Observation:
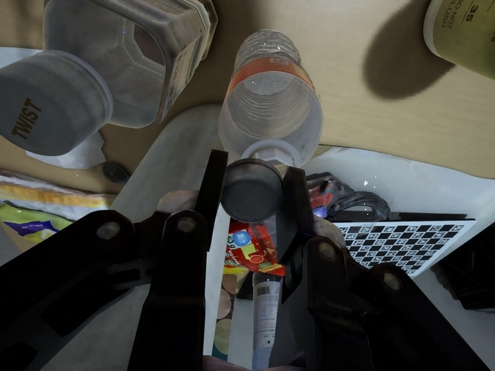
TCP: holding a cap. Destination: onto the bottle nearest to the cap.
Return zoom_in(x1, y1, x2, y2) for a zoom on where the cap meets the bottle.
zoom_in(190, 110, 330, 250)
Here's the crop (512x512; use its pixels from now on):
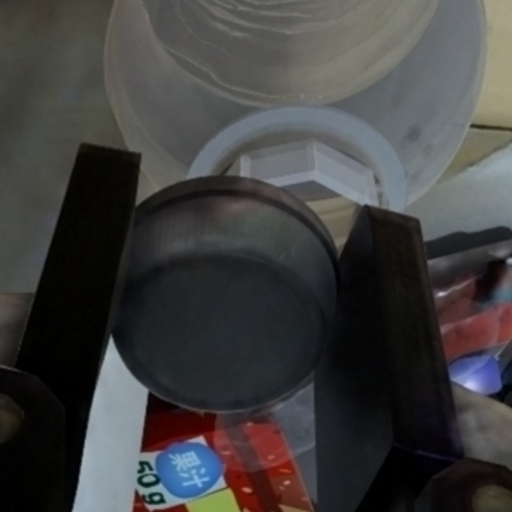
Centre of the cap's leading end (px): (222, 277)
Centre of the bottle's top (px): (295, 247)
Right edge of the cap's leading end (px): (342, 277)
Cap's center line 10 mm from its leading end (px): (220, 329)
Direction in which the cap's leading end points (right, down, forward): [0.03, -0.60, 0.80]
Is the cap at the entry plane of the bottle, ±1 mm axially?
No
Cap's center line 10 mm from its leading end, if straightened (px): (219, 334)
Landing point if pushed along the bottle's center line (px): (224, 245)
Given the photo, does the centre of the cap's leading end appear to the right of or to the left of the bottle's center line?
Left
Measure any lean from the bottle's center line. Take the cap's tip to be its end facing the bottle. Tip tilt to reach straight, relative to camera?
5° toward the camera.
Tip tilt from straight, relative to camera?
5° away from the camera.
